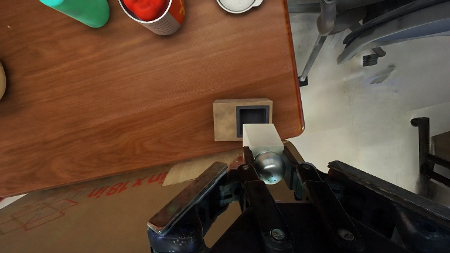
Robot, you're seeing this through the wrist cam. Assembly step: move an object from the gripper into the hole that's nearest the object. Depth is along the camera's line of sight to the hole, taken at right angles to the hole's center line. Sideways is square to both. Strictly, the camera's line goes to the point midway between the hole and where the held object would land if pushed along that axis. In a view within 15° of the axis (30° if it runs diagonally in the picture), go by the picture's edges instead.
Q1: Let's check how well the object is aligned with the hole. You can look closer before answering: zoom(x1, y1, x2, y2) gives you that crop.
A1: zoom(180, 80, 300, 200)
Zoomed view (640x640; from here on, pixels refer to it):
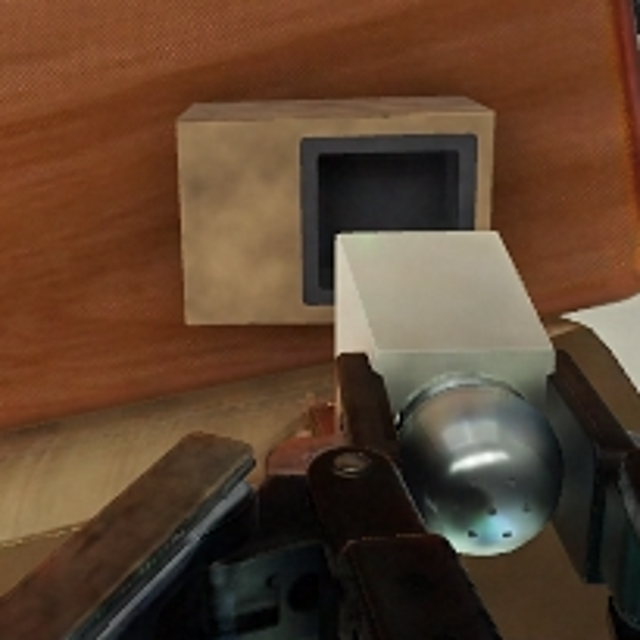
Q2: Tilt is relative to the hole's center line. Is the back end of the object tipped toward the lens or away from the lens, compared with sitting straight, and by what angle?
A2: Away from the lens, 3.7°
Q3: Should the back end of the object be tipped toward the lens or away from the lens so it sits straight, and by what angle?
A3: Toward the lens, 3.7°
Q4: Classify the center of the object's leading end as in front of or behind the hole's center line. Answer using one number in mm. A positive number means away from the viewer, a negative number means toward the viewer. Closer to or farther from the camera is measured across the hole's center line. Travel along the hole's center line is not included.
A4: +11.5
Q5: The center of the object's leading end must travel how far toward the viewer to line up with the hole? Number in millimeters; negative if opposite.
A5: +11.5
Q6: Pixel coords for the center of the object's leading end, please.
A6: (414, 306)
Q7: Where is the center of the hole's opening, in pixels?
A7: (387, 221)
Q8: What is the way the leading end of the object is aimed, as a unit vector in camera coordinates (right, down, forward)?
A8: [0.04, -0.30, 0.95]
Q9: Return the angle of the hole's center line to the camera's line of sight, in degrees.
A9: 13.7
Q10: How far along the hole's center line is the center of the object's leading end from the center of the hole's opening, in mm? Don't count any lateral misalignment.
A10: Can't tell exactly when looking along the axis: roughly 32 to 57 mm. A look from the side would help.
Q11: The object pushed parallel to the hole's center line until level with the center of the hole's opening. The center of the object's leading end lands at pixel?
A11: (397, 265)
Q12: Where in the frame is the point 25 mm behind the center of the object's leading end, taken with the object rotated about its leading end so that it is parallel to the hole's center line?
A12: (430, 344)
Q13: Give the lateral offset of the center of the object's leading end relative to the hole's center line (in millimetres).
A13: 11.8
